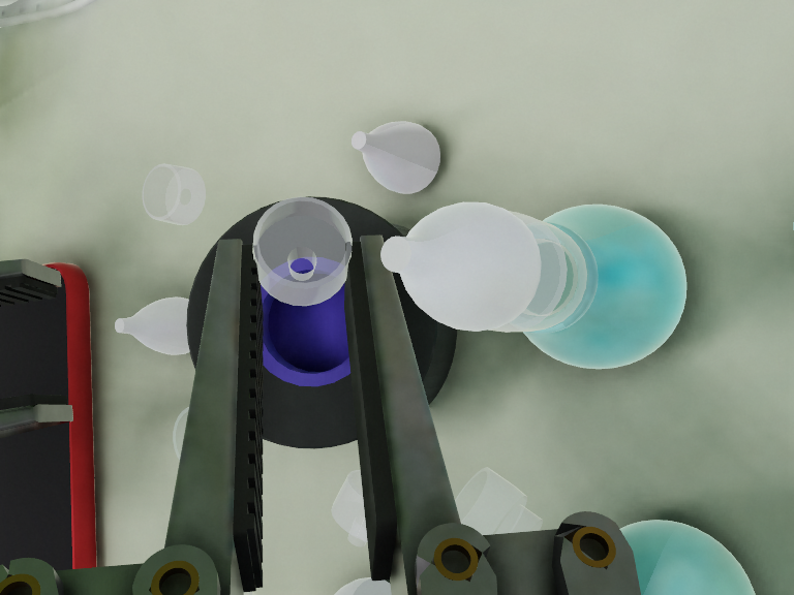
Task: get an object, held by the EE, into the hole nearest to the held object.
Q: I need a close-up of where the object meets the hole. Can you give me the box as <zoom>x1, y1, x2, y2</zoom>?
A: <zoom>180, 100, 480, 400</zoom>
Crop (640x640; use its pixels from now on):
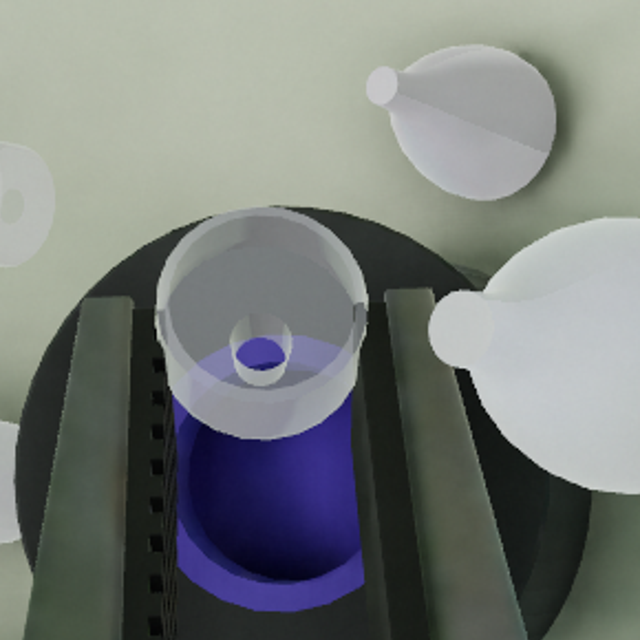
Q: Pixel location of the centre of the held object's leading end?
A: (260, 361)
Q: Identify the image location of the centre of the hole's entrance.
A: (280, 472)
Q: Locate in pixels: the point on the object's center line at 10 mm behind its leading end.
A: (261, 327)
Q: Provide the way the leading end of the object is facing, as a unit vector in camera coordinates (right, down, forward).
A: [-0.13, 0.29, 0.95]
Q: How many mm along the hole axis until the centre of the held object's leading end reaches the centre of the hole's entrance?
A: Unclear from nearly end-on: roughly 2 to 21 mm. A look from the side would settle it.
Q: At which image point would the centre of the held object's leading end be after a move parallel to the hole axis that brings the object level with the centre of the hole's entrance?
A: (281, 374)
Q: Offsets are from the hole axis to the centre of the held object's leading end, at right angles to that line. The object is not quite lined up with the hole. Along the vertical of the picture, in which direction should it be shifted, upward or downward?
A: Downward
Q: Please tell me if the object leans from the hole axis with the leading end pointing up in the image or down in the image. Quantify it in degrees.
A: 13° down
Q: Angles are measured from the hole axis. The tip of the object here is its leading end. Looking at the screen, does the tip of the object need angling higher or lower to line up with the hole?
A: Higher
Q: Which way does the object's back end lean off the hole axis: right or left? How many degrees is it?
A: 9° right
